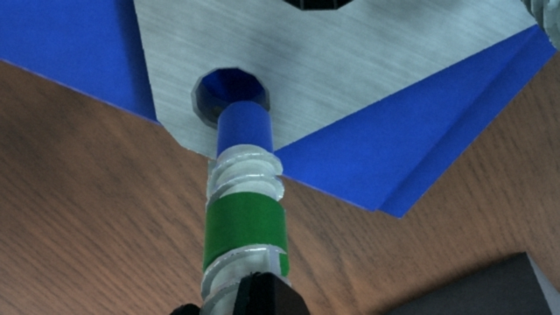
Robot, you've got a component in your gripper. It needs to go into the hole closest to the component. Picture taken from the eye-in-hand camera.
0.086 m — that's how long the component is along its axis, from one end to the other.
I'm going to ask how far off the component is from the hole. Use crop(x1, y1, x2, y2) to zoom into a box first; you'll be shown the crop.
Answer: crop(60, 0, 370, 310)
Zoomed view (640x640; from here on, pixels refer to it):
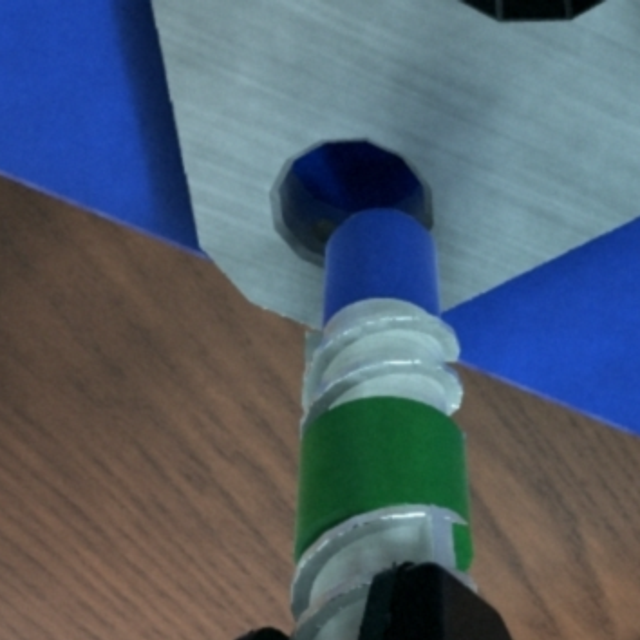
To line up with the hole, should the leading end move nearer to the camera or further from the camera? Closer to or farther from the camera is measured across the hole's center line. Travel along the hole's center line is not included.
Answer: nearer
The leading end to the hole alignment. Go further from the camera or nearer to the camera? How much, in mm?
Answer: 3 mm nearer
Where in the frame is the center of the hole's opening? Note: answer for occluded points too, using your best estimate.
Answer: [352, 209]
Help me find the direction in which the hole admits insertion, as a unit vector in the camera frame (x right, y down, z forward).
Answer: [0.01, -0.63, 0.78]
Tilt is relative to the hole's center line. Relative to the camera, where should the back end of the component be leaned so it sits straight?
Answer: Toward the camera
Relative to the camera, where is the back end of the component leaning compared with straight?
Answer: Away from the camera
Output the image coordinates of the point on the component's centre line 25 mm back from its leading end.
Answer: [382, 367]
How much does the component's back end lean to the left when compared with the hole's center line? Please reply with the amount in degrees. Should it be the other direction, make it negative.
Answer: -4
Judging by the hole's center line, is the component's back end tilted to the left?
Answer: no
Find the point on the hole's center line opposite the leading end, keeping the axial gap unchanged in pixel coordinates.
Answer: [350, 220]
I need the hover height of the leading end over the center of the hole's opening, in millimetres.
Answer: 3
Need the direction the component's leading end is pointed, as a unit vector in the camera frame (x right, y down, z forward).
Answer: [-0.05, -0.70, 0.72]
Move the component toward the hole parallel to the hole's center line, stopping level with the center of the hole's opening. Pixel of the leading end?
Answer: [382, 230]
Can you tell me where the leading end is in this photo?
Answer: [381, 241]
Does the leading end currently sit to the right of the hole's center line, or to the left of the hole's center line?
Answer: right
